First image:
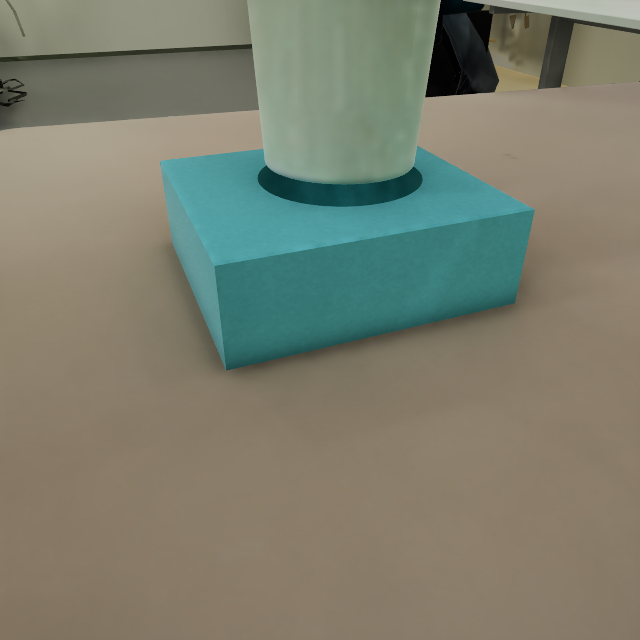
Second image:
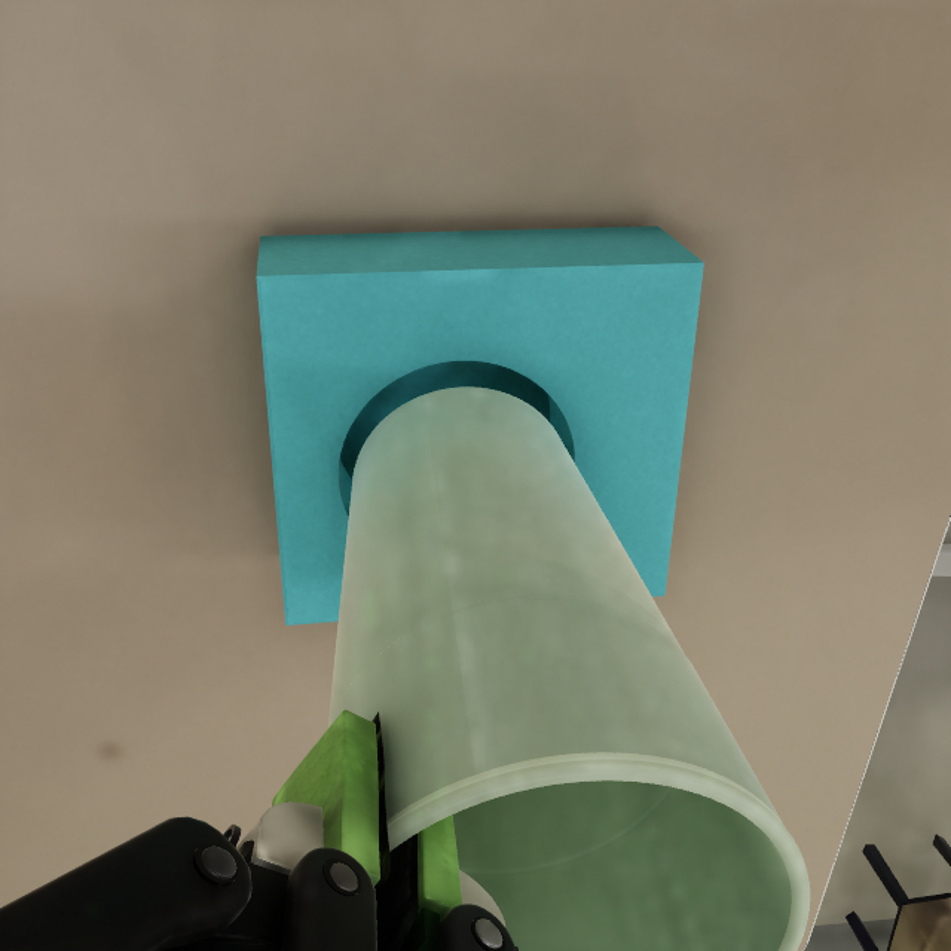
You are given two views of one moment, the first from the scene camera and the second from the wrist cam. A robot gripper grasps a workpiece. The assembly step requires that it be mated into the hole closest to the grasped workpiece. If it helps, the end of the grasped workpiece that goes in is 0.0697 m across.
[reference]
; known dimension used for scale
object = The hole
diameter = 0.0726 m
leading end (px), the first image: (339, 164)
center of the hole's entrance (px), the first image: (339, 175)
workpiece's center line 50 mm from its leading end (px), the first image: (342, 38)
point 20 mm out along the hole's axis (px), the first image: (340, 129)
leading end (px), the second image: (460, 481)
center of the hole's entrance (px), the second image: (458, 472)
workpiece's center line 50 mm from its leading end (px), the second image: (482, 579)
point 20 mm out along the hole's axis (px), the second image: (468, 504)
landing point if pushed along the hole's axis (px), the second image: (458, 474)
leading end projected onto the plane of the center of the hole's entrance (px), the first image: (339, 174)
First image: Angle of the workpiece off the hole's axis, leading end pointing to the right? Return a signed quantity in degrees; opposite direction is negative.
0
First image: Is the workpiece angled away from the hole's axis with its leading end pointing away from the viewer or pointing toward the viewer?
toward
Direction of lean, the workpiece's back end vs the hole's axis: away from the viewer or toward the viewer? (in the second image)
away
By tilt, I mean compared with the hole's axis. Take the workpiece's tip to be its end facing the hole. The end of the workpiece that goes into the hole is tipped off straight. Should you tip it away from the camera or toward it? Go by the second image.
away
